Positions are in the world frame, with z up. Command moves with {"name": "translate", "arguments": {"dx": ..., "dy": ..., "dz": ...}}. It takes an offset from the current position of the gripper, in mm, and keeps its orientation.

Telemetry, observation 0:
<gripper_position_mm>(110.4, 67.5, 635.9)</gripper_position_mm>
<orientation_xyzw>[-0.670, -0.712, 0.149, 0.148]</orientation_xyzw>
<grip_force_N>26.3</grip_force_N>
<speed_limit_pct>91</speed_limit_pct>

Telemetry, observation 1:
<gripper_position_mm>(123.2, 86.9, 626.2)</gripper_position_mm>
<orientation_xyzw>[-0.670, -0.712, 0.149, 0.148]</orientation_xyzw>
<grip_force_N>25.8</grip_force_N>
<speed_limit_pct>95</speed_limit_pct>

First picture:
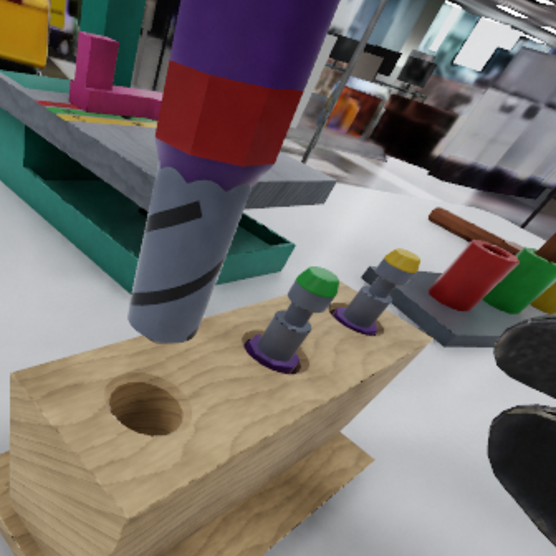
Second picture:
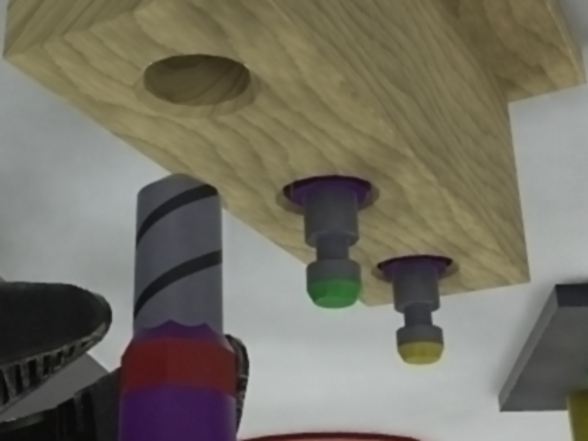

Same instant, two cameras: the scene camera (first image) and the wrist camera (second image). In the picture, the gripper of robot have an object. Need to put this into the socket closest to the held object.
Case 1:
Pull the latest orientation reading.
[-0.670, -0.712, 0.149, 0.148]
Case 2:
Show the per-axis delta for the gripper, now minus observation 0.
(12.8, 19.4, -9.7)
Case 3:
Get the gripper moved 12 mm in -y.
{"name": "translate", "arguments": {"dx": 0.0, "dy": -12.0, "dz": 0.0}}
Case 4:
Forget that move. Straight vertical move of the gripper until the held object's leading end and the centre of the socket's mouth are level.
{"name": "translate", "arguments": {"dx": 0.0, "dy": 0.0, "dz": -17.1}}
